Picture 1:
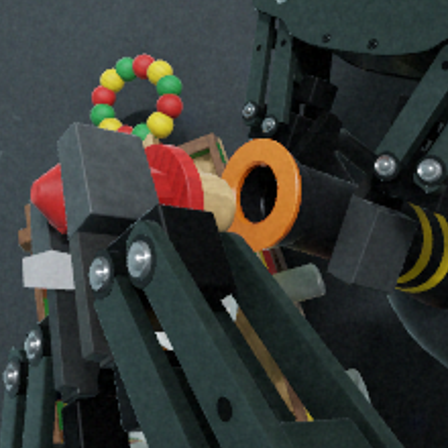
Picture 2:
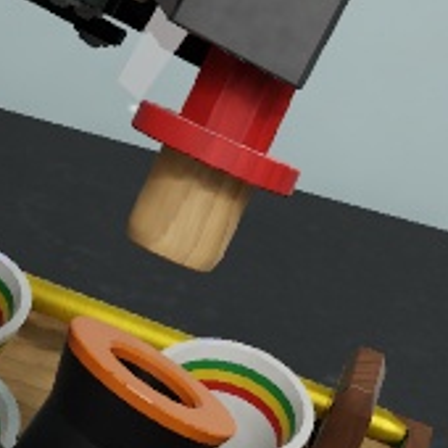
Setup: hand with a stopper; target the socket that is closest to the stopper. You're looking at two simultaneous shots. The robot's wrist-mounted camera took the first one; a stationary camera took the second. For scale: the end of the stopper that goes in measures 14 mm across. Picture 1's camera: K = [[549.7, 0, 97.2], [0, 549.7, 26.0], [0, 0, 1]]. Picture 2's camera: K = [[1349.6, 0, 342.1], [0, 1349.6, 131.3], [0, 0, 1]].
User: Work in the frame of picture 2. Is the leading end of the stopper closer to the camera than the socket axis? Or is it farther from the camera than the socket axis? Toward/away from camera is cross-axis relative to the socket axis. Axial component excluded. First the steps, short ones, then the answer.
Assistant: Picture 2: leading end at (168, 254), socket at (155, 374)
Picture 1: leading end at (216, 206), socket at (253, 192)
Let g be the gap along the axis, d the offset away from picture 2's camera, and s the offset to the right in picture 2
s ≈ -8.1 mm
In picture 2 it looks 14.2 mm out along the axis: 0.97 g + 0.22 d = 14.2
In picture 1 it looks 5.4 mm across the axis (down is positive): 0.6 d - 0.8 s = 5.4
Solving: g = 15.0 mm, d = -1.8 mm
=> closer

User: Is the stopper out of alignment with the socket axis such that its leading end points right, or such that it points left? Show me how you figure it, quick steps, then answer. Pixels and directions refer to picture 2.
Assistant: Leading end at (168, 254)
20 mm back along its center line: (228, 121)
If it were straight, that would be at (251, 134)
The difference has a component of 26.0 px left
At about 7.28 px/mm, that's 26.0 / 7.28 = 3.6 mm
Its back end leans asin(3.6 / 20) = 10° that way, so its leading end points right
=> right

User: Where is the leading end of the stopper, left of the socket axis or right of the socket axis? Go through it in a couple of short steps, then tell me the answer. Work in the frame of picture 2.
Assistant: Leading end at (168, 254), socket at (155, 374)
Gap along the axis ≈ 15.0 mm
Pushed straight in, it lands at (105, 343)
Its miss has a component of 58.5 px left
Scale that way ≈ 7.24 px/mm
Offset = 58.5 / 7.24 = 8.1 mm
=> left

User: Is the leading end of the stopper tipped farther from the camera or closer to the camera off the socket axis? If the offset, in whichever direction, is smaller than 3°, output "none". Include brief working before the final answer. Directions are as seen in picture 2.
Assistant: If it were straight, the stopper would be seen about 81° from end-on
It's seen about 83° from end-on
Its back end leans 83 - 81 = 2° farther from the camera, so its leading end points closer to the camera
=> none

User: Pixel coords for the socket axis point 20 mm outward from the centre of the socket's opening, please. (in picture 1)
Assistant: (189, 172)

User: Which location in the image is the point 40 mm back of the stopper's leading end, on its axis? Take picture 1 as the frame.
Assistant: (60, 194)

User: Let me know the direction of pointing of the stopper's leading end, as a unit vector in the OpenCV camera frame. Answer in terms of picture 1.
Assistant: [0.85, 0.21, 0.48]

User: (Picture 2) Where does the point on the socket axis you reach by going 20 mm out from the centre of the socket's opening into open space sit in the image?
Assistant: (237, 256)

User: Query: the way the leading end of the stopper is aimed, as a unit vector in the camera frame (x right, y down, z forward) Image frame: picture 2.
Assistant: [-0.42, 0.91, -0.01]

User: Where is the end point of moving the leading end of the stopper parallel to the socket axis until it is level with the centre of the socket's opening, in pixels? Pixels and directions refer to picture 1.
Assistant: (265, 221)

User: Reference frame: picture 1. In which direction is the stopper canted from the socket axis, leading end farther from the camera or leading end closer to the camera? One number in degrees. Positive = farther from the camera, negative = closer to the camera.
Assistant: +5

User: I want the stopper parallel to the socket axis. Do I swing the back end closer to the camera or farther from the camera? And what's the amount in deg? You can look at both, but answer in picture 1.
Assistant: farther, 5°
